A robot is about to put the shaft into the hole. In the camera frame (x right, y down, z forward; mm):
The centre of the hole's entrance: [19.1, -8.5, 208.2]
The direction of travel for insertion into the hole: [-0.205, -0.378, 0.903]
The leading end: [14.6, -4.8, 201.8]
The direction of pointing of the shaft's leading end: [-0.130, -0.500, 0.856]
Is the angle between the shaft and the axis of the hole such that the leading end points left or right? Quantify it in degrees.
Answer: Right, 4 deg

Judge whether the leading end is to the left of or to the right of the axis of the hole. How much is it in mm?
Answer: Left, 6 mm

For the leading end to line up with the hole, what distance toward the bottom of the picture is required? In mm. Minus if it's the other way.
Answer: -1

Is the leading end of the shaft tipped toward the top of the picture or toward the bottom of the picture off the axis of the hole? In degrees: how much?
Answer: Up, 7 deg
